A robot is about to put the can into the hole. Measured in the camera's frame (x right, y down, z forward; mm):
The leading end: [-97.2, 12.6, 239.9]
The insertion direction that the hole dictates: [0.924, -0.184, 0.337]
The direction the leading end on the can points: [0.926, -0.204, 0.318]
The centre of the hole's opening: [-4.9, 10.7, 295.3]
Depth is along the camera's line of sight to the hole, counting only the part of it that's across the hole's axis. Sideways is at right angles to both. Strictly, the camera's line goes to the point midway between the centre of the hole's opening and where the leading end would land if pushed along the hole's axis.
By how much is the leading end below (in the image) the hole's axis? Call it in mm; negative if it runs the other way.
-16.0
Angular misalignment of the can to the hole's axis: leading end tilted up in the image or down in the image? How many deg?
up, 1°
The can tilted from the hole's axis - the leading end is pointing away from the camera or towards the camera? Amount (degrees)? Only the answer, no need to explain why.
towards, 1°
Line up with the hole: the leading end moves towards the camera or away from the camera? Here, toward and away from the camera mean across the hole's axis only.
away
